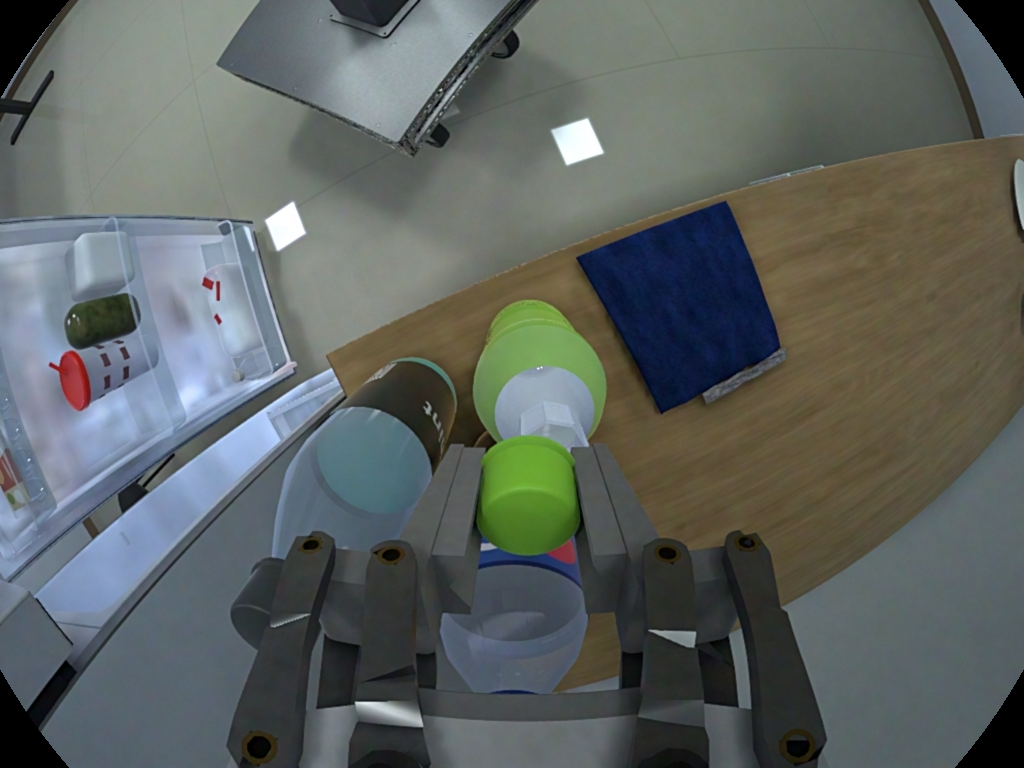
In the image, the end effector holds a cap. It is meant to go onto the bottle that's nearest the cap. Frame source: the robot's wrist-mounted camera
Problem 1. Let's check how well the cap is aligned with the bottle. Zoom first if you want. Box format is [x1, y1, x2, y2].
[400, 370, 610, 580]
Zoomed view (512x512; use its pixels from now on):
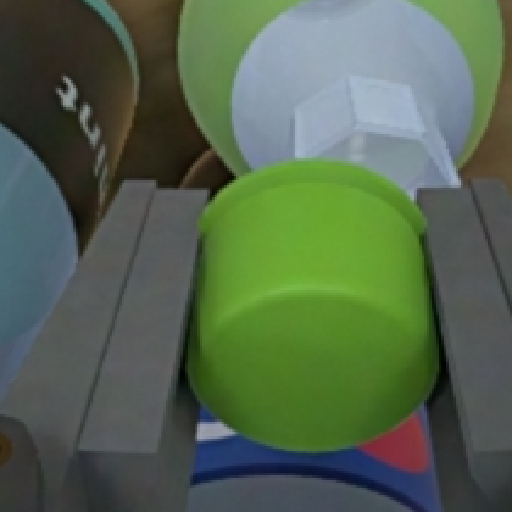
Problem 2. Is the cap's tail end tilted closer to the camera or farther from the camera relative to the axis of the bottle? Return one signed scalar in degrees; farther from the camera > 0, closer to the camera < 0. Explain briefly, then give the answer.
If it were straight, the cap would be seen about 30° from end-on
It's seen about 39° from end-on
Its tail end leans 39 - 30 = 9° farther from the camera, so its leading end points closer to the camera
Answer: 9
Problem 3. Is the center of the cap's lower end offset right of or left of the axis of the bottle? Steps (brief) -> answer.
Leading end at (311, 260), bottle at (372, 202)
Gap along the axis ≈ 15.0 mm
Pushed straight on, it lands at (308, 209)
Its miss has a component of 64.3 px left
Scale that way ≈ 6.72 px/mm
Offset = 64.3 / 6.72 = 9.6 mm
Answer: left
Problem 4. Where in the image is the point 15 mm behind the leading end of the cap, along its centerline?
(312, 335)
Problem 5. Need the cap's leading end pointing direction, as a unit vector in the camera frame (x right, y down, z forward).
[0.02, -0.43, 0.90]
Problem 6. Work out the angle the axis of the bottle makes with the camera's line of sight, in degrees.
28
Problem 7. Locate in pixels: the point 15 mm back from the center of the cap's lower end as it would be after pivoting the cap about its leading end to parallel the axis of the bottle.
(316, 322)
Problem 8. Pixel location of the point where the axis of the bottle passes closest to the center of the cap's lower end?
(382, 252)
